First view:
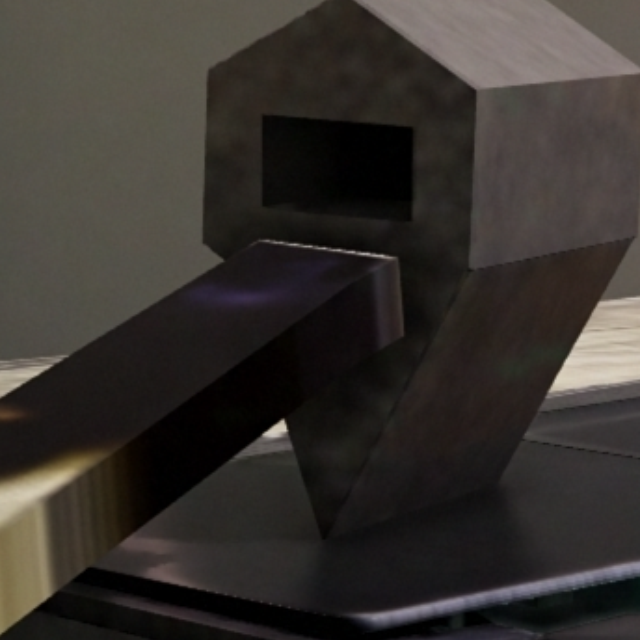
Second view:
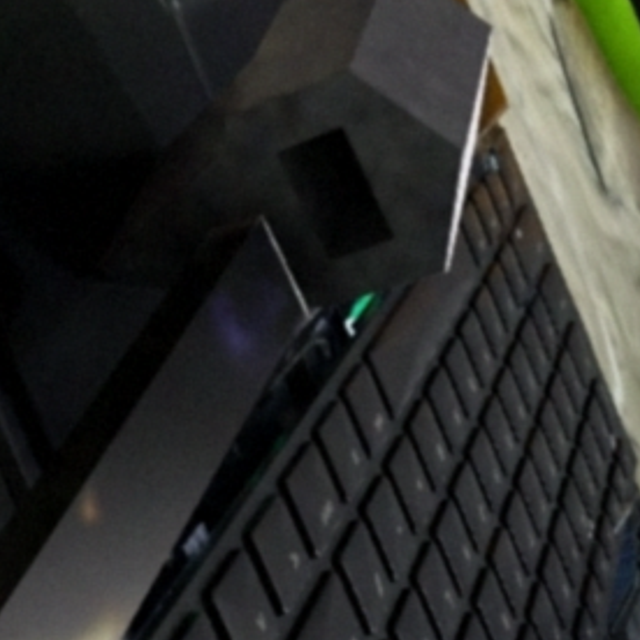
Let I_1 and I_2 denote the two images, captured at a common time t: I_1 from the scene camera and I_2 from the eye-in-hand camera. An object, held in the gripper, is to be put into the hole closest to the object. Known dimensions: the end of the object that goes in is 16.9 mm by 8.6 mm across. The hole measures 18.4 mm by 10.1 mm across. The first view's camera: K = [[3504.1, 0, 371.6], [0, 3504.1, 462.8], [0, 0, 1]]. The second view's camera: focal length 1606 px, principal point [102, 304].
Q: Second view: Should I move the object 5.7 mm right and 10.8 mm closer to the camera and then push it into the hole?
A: Not yet. Swing the object's tail end 7° right and 9° closer to the camera, pivoting on its leading end. Then make that move, and guide it straight in.
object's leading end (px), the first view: [333, 285]
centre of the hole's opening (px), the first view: [336, 167]
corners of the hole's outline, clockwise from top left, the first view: [262, 114], [415, 126], [411, 222], [258, 208]
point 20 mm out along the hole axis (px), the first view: [244, 180]
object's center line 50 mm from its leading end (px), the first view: [98, 440]
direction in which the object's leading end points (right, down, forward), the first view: [0.42, -0.33, 0.85]
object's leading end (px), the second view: [262, 271]
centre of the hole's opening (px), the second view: [335, 195]
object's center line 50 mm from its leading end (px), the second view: [110, 514]
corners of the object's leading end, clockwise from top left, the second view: [209, 226], [261, 214], [314, 315], [262, 324]
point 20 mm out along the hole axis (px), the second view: [310, 266]
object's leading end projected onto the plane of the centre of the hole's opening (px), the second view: [272, 245]
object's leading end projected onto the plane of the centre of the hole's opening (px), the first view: [365, 279]
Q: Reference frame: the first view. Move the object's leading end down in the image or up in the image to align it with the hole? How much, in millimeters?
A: up, 12.1 mm
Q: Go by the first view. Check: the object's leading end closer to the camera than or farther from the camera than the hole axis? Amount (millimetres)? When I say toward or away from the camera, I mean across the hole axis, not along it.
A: closer, 1.3 mm
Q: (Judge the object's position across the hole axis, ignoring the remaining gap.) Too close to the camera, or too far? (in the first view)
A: Too close.
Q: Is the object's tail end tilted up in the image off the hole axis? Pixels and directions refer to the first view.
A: no
